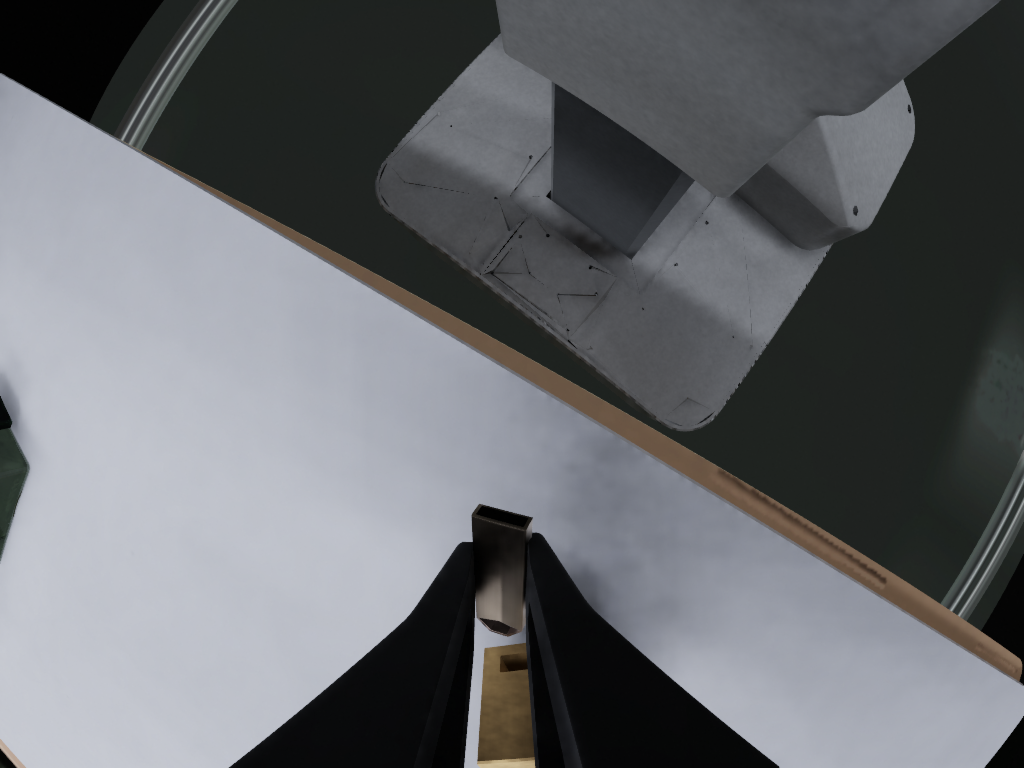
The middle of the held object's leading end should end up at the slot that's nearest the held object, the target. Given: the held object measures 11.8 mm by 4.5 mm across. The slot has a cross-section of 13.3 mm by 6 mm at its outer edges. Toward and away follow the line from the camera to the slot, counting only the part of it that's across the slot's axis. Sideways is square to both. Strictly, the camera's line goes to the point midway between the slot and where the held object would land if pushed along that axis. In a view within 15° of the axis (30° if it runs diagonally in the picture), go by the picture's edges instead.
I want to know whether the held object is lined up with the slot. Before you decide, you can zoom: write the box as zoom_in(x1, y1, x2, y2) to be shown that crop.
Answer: zoom_in(310, 460, 580, 730)
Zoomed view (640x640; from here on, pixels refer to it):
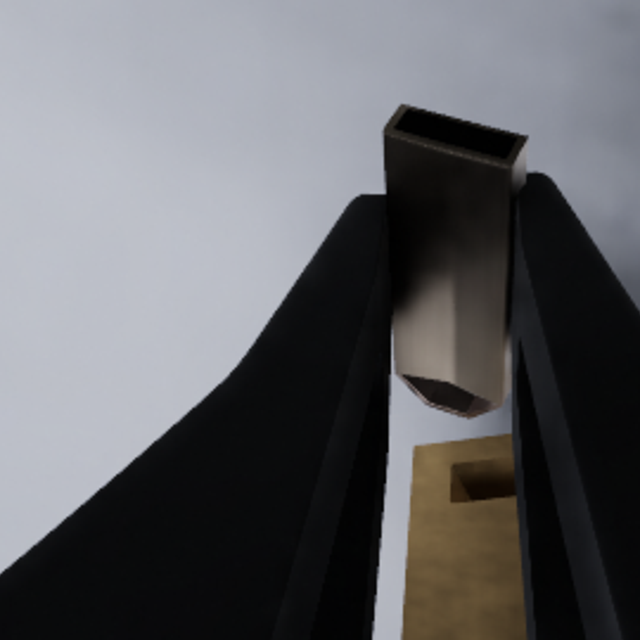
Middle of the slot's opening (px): [504, 477]
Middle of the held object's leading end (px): [455, 398]
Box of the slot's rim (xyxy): [449, 449, 559, 504]
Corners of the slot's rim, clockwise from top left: [451, 463], [558, 449], [559, 490], [449, 504]
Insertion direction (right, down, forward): [0.26, 0.87, 0.43]
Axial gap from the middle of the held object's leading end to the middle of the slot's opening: 22.1 mm
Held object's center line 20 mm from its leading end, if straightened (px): [397, 277]
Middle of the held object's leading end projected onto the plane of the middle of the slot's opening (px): [506, 501]
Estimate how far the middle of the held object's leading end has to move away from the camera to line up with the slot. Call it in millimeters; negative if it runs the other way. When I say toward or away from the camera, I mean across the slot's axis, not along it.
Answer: 3.4
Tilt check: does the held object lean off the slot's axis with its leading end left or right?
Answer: Left
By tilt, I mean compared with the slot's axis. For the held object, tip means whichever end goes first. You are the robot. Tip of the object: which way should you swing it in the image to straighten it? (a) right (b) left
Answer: a
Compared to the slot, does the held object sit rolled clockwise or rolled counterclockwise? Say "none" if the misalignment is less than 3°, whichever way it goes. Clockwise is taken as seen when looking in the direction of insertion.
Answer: Clockwise
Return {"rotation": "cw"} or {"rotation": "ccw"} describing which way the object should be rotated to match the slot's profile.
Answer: {"rotation": "ccw"}
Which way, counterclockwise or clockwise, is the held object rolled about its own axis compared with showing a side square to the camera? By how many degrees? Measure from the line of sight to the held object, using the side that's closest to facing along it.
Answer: 22° clockwise
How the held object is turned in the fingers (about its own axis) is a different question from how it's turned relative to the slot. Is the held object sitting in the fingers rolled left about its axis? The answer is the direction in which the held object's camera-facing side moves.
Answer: Yes
